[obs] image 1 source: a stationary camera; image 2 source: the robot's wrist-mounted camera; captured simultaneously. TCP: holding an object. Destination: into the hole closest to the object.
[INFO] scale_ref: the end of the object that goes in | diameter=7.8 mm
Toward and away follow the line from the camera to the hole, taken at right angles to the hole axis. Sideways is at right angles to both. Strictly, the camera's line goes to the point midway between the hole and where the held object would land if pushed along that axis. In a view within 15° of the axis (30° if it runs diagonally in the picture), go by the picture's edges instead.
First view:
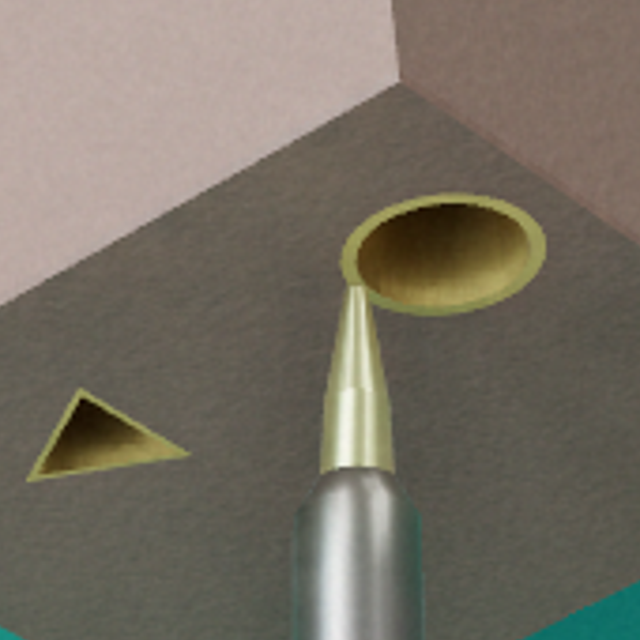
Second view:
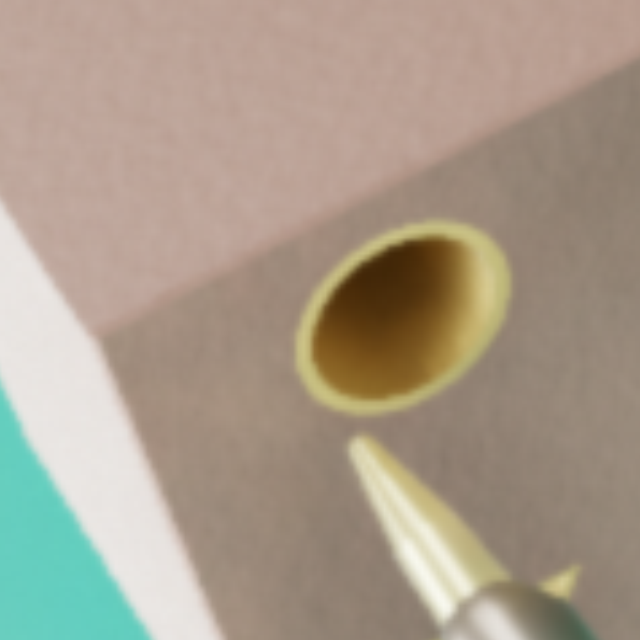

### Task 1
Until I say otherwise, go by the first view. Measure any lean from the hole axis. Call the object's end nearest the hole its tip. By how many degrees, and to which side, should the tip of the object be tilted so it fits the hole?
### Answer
5° to the left
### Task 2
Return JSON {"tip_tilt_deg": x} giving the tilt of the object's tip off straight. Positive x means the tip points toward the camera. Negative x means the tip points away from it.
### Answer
{"tip_tilt_deg": 6}
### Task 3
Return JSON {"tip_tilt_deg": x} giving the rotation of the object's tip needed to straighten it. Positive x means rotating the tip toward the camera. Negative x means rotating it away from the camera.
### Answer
{"tip_tilt_deg": -6}
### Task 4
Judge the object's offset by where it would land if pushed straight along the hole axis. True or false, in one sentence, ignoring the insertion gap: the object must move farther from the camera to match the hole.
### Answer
True, it must move farther from the camera.
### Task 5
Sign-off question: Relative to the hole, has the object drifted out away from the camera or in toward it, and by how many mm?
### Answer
In toward the camera, 3 mm
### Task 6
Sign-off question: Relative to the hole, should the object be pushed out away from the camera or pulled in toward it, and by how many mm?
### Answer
Out away from the camera, 3 mm
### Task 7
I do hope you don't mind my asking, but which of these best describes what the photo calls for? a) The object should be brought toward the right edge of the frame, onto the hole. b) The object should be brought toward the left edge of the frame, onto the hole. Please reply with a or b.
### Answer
a
